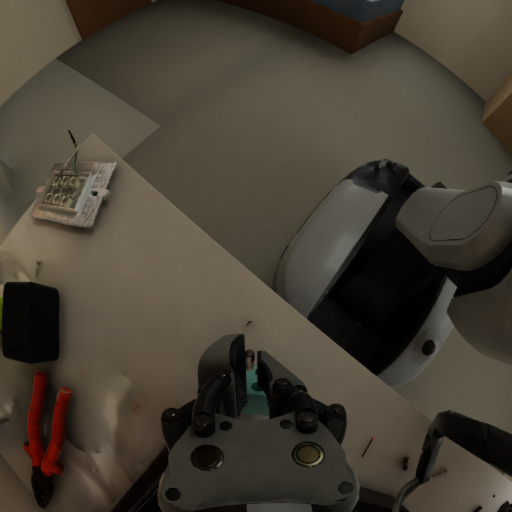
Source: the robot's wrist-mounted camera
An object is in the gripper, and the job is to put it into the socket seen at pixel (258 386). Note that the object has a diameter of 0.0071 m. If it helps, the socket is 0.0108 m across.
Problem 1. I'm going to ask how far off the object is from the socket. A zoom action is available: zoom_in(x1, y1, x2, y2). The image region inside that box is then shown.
zoom_in(200, 310, 300, 410)
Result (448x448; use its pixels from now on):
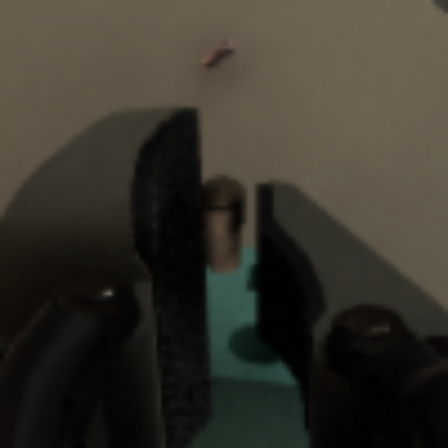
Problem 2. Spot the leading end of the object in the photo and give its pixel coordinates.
(223, 265)
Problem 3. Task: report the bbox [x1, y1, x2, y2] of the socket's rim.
[228, 323, 292, 365]
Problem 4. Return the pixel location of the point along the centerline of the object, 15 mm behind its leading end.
(221, 192)
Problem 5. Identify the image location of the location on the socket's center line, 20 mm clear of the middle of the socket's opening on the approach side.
(267, 255)
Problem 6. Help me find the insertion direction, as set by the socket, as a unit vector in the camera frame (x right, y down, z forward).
[-0.05, 0.97, 0.25]
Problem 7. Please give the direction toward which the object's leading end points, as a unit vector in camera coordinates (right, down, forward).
[0.01, 0.97, 0.25]
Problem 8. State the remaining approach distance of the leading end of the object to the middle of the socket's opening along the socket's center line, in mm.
17.6 mm
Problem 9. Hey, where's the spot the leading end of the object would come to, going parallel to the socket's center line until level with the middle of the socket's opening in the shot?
(219, 342)
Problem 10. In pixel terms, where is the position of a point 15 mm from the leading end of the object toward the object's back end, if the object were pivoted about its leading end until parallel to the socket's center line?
(227, 192)
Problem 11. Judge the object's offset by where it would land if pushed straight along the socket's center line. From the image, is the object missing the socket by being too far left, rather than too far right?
Yes
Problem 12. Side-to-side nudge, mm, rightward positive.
7.0 mm
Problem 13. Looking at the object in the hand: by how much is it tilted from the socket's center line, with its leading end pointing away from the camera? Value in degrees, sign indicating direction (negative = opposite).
0
